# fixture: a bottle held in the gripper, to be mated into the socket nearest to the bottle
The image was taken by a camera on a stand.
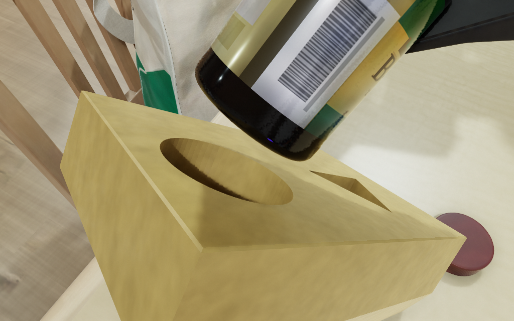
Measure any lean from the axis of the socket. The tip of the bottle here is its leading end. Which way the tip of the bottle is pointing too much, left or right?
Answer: It points too much to the left.
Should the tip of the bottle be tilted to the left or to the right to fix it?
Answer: The tip should be tilted to the right.
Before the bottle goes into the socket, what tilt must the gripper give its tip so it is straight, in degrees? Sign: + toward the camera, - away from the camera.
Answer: +4.3°
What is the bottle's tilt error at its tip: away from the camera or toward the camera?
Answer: The tip is off by 4.3° away from the camera.
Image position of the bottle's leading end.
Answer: (250, 117)
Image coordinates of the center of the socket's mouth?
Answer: (229, 168)
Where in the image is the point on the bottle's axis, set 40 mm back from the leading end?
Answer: (332, 14)
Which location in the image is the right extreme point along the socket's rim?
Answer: (293, 194)
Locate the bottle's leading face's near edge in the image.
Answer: (242, 133)
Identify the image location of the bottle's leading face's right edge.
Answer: (303, 159)
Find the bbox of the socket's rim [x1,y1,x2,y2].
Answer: [160, 137, 293, 204]
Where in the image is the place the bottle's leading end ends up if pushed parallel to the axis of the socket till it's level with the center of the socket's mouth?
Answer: (229, 167)
